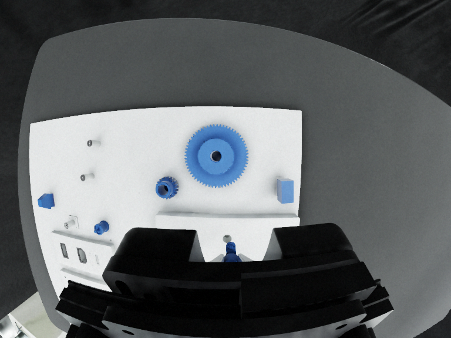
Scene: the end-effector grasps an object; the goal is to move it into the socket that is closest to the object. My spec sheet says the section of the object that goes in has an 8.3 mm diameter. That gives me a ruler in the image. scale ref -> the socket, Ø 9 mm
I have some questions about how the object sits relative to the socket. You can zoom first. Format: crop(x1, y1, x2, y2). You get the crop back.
crop(180, 190, 280, 290)
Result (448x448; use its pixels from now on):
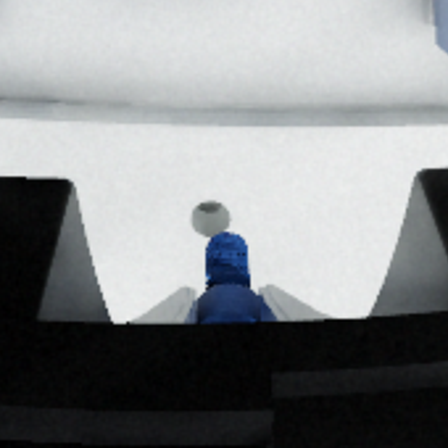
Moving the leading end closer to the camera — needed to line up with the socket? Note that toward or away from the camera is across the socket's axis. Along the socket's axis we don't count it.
no
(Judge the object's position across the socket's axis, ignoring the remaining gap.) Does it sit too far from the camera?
No.
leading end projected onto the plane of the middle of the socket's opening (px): (224, 197)
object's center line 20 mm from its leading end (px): (228, 309)
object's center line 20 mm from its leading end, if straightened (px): (228, 294)
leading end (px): (226, 247)
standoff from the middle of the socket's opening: 26.6 mm
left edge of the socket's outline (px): (190, 219)
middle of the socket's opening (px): (210, 219)
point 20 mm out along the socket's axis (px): (210, 257)
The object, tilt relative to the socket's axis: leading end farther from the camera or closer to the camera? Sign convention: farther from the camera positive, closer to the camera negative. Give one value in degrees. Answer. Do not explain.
-9.4
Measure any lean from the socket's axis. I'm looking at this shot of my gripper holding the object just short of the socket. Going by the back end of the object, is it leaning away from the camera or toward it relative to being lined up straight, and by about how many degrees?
Away from the camera, 9.4°
